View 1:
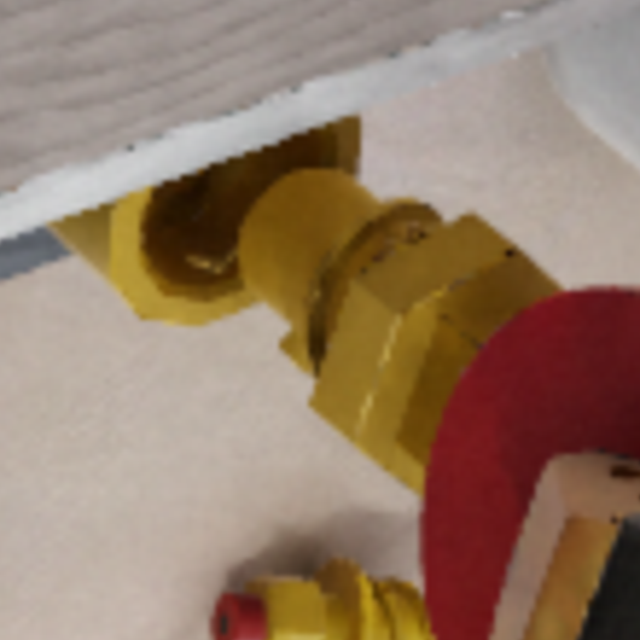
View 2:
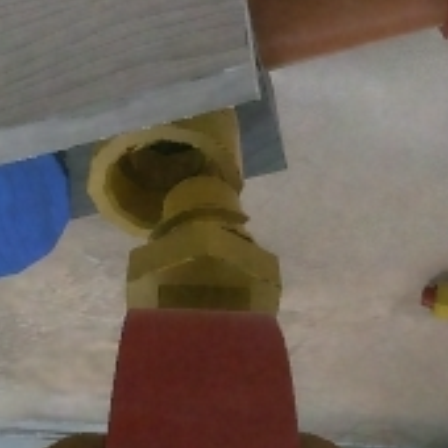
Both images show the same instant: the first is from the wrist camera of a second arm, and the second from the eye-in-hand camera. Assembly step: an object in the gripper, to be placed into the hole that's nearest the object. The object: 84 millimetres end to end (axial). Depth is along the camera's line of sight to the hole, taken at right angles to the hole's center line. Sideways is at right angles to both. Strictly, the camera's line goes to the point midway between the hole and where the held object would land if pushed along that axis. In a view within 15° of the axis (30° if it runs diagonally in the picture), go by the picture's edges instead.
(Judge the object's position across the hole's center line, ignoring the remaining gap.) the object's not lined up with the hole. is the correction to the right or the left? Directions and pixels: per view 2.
to the left
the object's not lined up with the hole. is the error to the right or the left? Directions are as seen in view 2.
to the right
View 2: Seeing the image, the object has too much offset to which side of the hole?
The right
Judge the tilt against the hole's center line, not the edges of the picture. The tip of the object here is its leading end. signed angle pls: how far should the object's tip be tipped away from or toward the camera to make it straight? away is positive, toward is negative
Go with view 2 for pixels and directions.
-3°
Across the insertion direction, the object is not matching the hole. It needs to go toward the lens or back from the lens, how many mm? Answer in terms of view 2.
Toward the lens, 3 mm.
